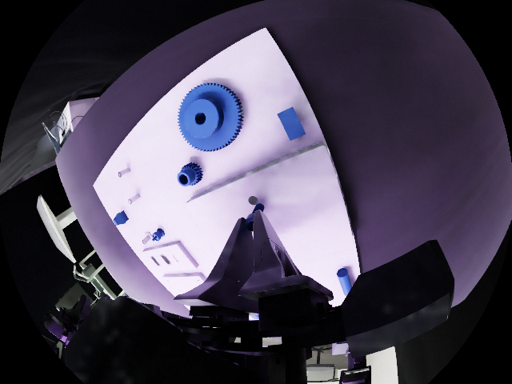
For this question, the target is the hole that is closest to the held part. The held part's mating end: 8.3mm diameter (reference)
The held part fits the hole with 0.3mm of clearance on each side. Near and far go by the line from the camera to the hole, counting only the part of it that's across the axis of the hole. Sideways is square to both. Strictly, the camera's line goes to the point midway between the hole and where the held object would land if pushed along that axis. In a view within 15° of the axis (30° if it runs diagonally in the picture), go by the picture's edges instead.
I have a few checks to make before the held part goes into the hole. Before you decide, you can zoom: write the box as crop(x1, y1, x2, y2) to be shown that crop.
crop(210, 150, 310, 250)
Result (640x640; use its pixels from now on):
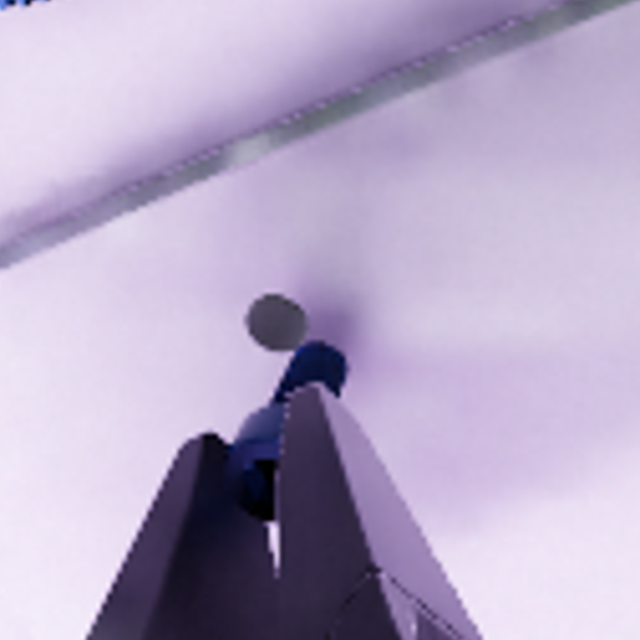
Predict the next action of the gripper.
Move the held part 7.9 mm to the left and 2.0 mm nearer to the camera. Then push it straight in.
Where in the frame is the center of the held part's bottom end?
[319, 366]
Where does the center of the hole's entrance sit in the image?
[276, 324]
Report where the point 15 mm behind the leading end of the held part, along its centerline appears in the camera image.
[295, 423]
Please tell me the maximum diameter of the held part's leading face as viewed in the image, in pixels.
59
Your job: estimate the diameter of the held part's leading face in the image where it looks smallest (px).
50
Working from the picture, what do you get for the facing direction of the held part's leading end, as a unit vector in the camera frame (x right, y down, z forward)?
[0.23, -0.41, 0.89]
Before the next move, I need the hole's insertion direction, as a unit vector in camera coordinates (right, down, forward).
[0.23, -0.42, 0.88]
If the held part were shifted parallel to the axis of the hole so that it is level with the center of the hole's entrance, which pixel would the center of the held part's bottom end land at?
[322, 359]
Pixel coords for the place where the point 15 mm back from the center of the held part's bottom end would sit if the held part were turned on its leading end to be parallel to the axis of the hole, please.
[295, 424]
